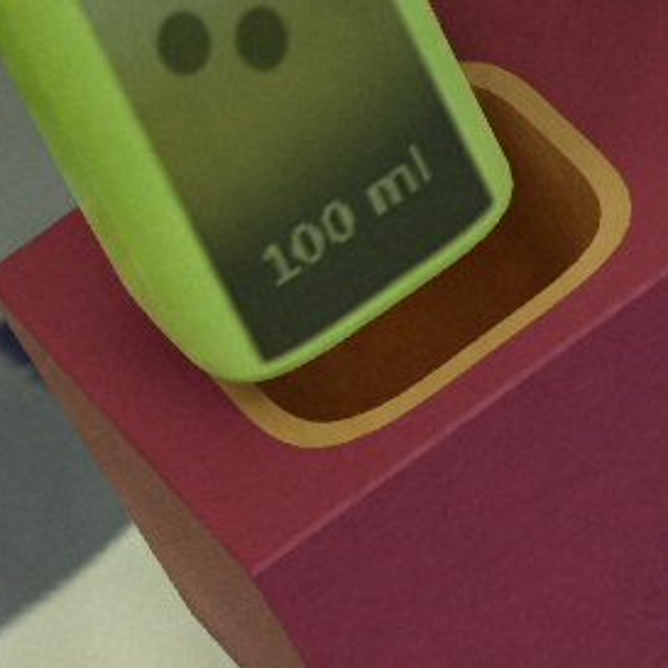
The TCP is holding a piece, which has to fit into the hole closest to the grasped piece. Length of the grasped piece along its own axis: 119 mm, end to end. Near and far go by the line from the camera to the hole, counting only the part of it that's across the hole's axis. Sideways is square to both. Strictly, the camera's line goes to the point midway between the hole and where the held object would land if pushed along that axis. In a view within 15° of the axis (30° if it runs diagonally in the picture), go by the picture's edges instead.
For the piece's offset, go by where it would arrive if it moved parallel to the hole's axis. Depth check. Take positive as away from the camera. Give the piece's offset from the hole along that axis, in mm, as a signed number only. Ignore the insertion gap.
+4.7
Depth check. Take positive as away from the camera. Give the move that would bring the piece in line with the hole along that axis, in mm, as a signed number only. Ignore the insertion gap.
-4.7
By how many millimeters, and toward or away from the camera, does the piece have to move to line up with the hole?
4.7 mm toward the camera.
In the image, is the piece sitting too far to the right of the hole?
No
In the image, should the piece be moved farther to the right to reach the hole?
Yes
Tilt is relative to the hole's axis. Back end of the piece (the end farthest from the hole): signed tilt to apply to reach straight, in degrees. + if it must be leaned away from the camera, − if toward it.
-3.4°
